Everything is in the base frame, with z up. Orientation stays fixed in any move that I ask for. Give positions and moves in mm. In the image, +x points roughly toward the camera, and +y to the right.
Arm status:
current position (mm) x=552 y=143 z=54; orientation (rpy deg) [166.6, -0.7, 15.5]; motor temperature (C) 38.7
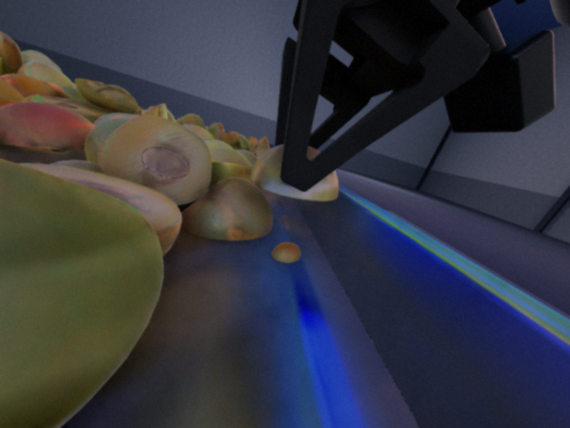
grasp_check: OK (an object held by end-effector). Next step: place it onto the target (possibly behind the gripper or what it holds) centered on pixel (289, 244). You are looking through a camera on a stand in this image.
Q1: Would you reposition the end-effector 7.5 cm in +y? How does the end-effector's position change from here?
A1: x=0 y=75 z=0
